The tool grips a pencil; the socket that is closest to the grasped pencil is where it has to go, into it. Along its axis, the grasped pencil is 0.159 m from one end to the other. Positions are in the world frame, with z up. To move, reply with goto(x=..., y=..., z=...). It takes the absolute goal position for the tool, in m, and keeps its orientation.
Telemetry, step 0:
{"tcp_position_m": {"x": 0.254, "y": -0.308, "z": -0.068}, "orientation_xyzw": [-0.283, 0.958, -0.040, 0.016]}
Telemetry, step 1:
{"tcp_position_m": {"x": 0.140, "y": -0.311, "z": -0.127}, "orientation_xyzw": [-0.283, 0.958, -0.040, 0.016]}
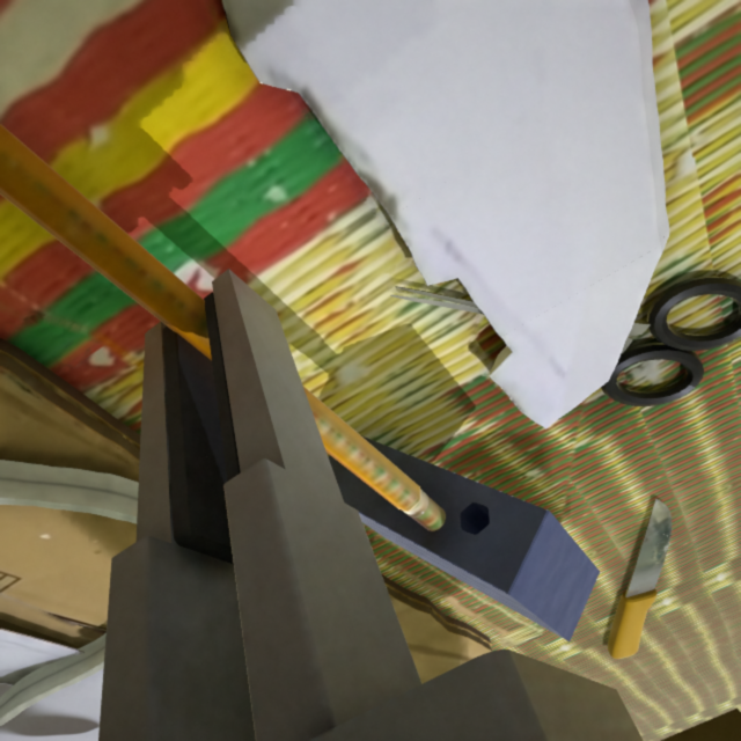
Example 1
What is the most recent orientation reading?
[-0.283, 0.958, -0.040, 0.016]

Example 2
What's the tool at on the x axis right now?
0.140

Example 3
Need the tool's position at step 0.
{"x": 0.254, "y": -0.308, "z": -0.068}
